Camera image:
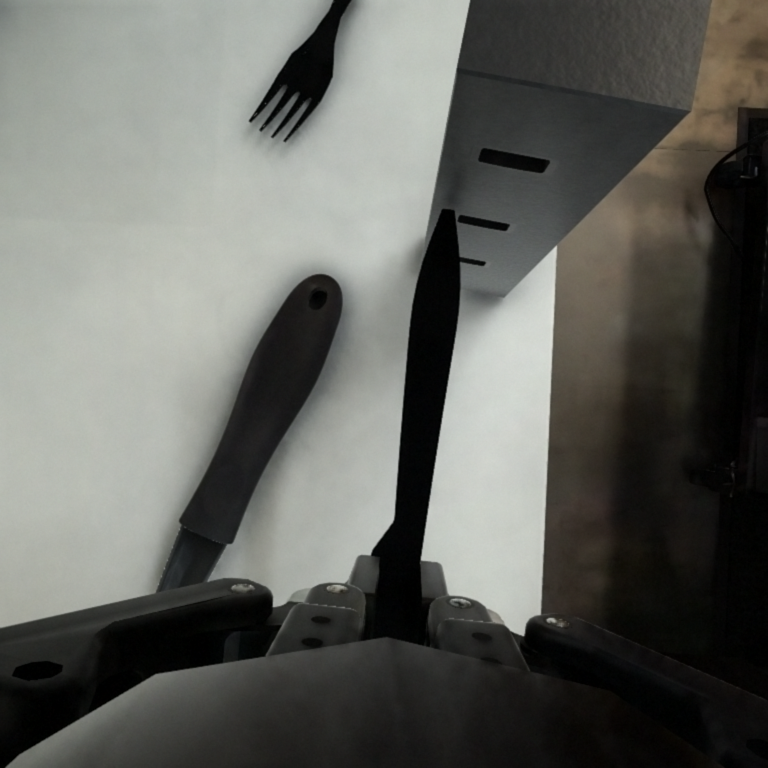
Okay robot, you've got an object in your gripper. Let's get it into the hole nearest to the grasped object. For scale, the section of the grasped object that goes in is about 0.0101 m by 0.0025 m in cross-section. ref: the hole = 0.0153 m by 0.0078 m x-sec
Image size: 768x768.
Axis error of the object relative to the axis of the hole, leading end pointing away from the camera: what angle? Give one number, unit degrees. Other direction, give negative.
1
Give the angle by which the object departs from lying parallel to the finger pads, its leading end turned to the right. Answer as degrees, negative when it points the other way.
1
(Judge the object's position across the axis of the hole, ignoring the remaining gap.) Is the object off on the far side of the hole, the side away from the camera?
No
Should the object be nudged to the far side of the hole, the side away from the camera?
Yes
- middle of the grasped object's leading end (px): (448, 210)
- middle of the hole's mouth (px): (483, 223)
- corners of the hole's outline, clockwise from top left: (459, 214), (510, 224), (506, 231), (456, 222)
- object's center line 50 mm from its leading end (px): (427, 385)
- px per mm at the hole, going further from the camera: 1.1
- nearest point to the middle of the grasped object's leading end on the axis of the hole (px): (482, 227)
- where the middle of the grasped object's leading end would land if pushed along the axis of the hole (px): (449, 205)
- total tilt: 5°
